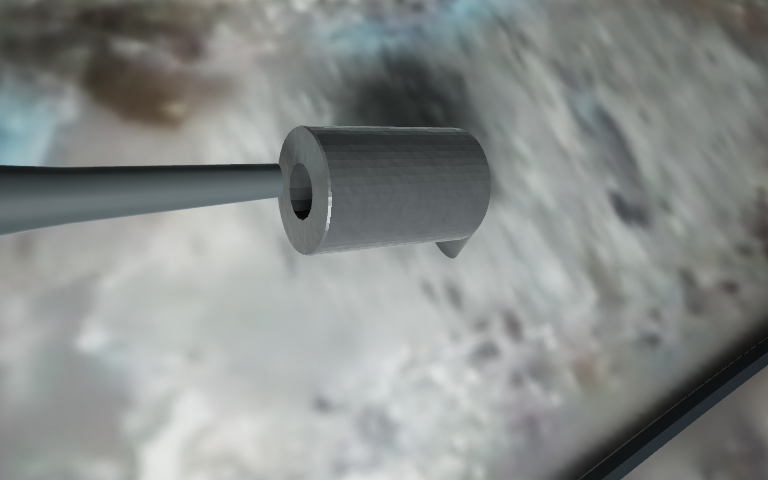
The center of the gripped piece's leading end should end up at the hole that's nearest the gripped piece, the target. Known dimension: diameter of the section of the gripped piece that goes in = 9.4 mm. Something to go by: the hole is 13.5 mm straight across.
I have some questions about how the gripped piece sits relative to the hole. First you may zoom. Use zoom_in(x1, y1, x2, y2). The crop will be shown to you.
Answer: zoom_in(110, 0, 400, 290)
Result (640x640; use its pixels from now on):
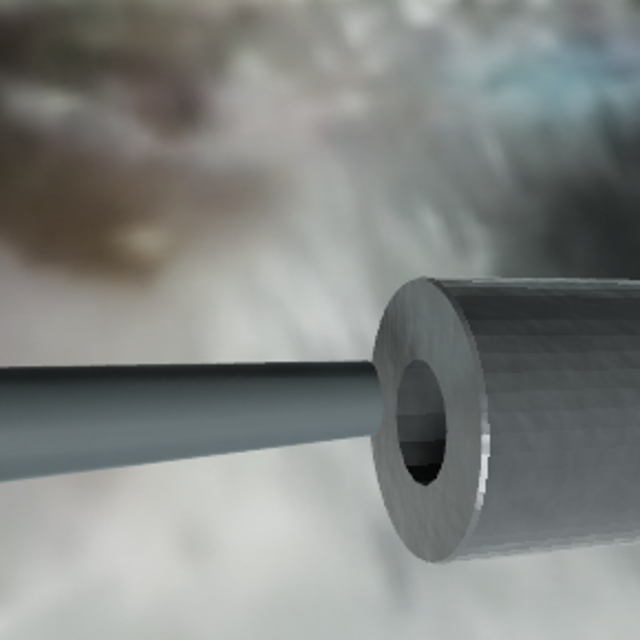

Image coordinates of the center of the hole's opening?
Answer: (420,422)

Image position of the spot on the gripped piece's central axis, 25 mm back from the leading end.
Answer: (109,416)

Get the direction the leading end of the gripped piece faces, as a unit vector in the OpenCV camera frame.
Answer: [0.89, -0.12, 0.44]

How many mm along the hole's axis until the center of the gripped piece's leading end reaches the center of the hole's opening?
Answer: 6.6 mm

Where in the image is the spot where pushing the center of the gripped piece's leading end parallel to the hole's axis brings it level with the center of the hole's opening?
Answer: (431,395)

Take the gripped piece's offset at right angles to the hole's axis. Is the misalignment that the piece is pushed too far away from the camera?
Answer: No

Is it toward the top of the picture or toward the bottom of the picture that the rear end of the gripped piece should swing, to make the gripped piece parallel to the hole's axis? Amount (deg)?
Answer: up, 2°

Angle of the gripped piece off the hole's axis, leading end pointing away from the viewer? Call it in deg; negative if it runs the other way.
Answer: -4
